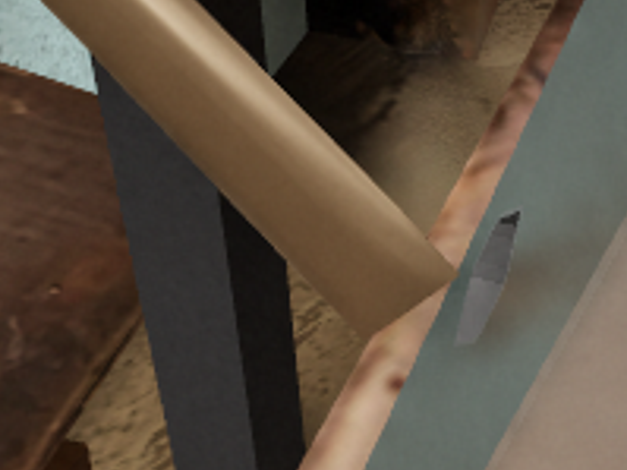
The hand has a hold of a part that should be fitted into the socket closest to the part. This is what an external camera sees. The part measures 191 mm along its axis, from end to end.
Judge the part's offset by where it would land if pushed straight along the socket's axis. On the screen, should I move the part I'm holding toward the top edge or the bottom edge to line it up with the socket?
top

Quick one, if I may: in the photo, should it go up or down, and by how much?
Up, 4.3 mm

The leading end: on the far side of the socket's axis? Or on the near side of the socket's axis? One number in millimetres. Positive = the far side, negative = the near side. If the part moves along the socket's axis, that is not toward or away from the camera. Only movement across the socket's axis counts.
9.0

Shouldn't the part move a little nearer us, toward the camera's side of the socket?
Yes

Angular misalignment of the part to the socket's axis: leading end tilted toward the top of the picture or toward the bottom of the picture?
Down
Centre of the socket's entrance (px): x=487, y=278
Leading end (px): x=411, y=308
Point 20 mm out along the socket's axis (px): x=258, y=220
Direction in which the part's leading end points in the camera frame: [0.63, 0.69, 0.36]
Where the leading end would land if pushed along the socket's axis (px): x=450, y=317
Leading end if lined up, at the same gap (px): x=446, y=268
